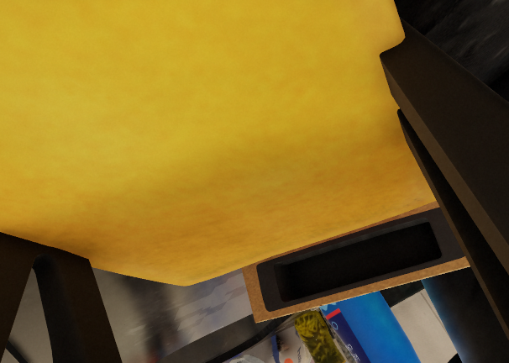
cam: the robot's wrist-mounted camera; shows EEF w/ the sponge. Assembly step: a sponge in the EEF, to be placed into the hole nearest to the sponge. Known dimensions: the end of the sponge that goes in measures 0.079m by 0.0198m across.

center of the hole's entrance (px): (350, 261)
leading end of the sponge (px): (296, 216)
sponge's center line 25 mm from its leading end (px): (258, 188)
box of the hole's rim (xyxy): [271, 215, 443, 303]
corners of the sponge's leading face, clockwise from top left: (179, 229), (422, 132), (451, 198), (188, 288)
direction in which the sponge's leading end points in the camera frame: [0.48, 0.32, 0.82]
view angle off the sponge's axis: 26°
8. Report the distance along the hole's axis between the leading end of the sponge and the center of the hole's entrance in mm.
Unclear when looking along the axis: roughly 102 to 126 mm. A look from the side would help.
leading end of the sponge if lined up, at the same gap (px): (268, 254)
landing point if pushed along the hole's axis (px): (367, 238)
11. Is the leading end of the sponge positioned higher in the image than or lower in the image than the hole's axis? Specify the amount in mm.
11 mm higher
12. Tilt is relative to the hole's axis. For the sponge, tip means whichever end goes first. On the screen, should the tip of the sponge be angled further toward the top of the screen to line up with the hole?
Yes
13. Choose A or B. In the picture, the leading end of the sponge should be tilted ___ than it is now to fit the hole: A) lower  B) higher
B
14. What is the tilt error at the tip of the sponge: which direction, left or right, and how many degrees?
Right, 3°
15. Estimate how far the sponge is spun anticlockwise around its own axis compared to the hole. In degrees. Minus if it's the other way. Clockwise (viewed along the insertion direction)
1
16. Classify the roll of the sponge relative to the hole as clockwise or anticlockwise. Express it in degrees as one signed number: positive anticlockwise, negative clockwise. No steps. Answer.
1
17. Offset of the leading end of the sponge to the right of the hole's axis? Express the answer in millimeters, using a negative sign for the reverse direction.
9
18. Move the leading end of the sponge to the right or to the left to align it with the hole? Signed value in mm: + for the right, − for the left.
-9
